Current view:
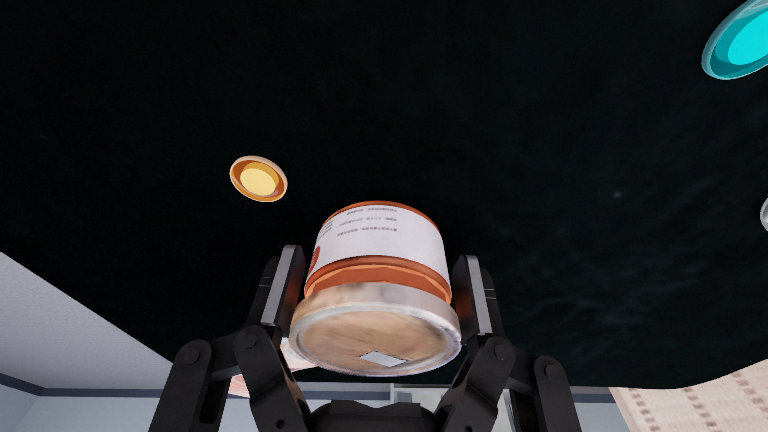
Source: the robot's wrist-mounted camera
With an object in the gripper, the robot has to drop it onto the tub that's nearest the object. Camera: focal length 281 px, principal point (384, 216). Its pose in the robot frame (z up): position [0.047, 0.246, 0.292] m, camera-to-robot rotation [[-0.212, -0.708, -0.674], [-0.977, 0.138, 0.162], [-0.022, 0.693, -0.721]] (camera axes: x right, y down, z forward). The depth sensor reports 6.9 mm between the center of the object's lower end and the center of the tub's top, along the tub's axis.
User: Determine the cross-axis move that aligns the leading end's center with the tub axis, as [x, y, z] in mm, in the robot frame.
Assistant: [-4.4, 0.6, 0.0]

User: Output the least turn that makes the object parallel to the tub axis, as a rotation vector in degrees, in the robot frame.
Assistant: [0, 0, 0]

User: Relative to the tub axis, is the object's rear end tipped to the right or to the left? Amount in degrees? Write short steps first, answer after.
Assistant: Leading end at (375, 327)
10 mm back along its center line: (374, 347)
If it were straight, that would be at (374, 347)
The difference has a component of 0.0 px to the left
At about 2.0 px/mm, that's 0.0 / 2.0 = 0.0 mm
Its rear end leans asin(0.0 / 10) = 0° that way
Answer: 0°

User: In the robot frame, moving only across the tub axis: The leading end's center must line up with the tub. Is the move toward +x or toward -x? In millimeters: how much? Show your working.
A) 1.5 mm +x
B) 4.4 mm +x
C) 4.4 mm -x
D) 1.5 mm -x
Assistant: Move to the right ≈ 0.5 mm, along [-0.25, -0.97, 0.00]
Move away from the viewer ≈ 4.4 mm, along [-0.97, 0.25, 0.00]
x: 0.5 × -0.25 + 4.4 × -0.97 = -4.4 mm
Answer: C

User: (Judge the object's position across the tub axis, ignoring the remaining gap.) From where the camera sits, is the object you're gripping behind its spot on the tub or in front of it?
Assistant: In front

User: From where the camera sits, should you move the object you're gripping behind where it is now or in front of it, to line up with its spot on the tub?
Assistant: Behind

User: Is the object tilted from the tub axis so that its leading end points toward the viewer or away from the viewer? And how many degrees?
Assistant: 0°

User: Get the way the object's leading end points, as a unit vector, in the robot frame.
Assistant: [-0.01, 0.00, -1.00]
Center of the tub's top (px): (376, 319)
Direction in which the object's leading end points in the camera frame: [0.02, -0.69, 0.73]
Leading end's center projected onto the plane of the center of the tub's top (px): (376, 315)
